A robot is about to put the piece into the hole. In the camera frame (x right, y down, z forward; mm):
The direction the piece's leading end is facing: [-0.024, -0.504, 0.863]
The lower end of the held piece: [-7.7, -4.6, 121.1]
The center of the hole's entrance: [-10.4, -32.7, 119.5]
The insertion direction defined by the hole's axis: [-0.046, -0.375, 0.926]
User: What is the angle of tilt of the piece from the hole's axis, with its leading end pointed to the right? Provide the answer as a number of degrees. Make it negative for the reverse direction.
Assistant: 1

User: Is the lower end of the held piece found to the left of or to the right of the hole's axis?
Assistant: right

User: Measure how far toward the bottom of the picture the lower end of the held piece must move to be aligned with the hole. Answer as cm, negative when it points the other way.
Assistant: -2.66

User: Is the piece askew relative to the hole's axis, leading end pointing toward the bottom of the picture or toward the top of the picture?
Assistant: up
